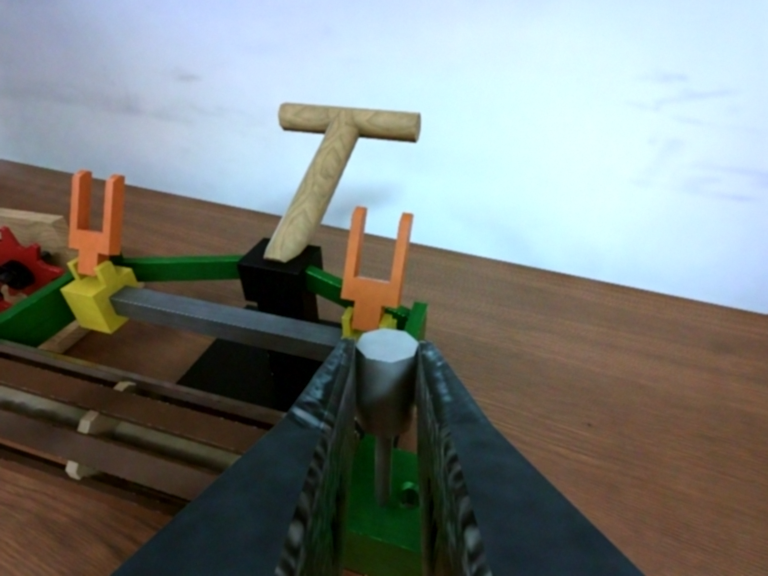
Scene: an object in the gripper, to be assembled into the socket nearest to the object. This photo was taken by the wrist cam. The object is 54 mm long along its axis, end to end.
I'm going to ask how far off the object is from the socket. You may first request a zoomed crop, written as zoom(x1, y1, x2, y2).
zoom(330, 390, 470, 530)
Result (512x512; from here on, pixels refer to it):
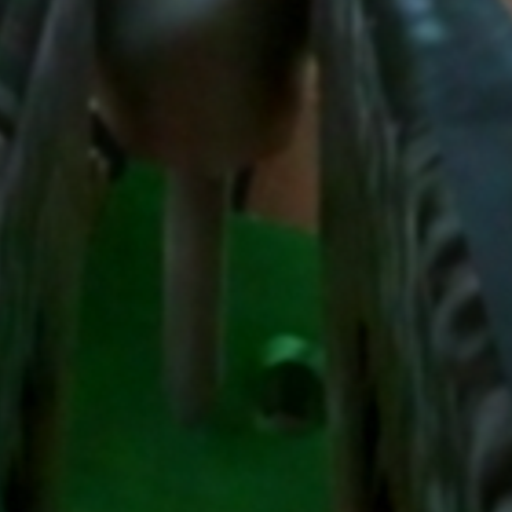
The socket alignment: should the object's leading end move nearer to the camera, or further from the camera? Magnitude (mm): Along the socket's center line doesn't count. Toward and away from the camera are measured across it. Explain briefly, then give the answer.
Bottom at [190, 422], socket at [290, 386]
Gap along the axis ≈ 1.5 mm
Pushed straight in, it lands at [190, 432]
Its miss has a component of 53.2 px nearer to the camera
Scale that way ≈ 12.62 px/mm
Offset = 53.2 / 12.62 = 4.2 mm
Answer: further, 4.2 mm
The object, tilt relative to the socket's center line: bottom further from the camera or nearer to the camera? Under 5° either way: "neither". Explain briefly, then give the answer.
Bottom at [190, 422]
30 mm back along its center line: [200, 124]
If it were straight, that would be at [193, 198]
The difference has a component of 80.6 px further from the camera
At about 12.82 px/mm, that's 80.6 / 12.82 = 6.3 mm
Its back end leans asin(6.3 / 30) = 12° that way, so its bottom points nearer to the camera
Answer: nearer
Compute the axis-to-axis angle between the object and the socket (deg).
12°
